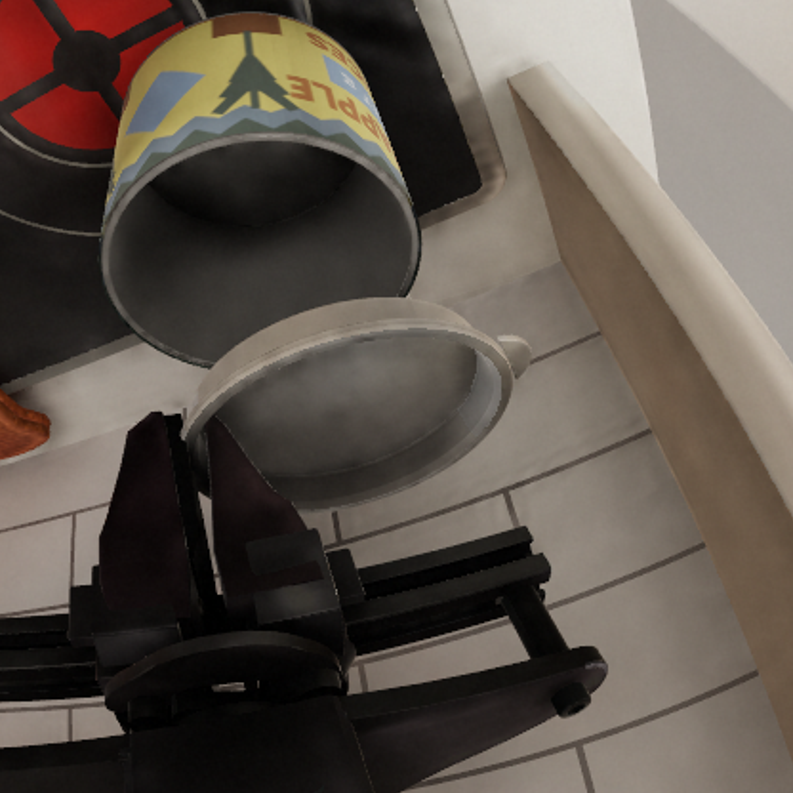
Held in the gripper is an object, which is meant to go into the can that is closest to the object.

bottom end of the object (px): [339, 396]
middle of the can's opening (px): [262, 269]
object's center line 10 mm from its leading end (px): [352, 439]
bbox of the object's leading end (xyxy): [191, 296, 478, 470]
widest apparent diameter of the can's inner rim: 302 px
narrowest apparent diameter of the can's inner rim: 222 px
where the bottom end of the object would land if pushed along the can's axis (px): [327, 328]
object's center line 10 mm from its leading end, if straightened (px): [347, 438]
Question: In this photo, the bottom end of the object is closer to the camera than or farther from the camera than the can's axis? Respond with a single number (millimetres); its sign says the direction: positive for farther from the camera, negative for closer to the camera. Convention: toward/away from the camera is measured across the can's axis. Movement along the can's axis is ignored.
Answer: 19.7
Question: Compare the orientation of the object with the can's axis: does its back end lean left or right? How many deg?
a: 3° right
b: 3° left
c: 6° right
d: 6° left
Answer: c
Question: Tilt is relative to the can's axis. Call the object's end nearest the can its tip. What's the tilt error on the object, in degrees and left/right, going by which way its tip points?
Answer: 6° left
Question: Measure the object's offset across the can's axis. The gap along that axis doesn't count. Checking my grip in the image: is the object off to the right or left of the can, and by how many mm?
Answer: Right, 11.4 mm
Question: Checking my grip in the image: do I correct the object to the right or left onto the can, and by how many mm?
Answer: Left, 11.4 mm
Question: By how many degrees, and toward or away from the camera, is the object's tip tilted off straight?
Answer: 4 degrees, toward the camera.
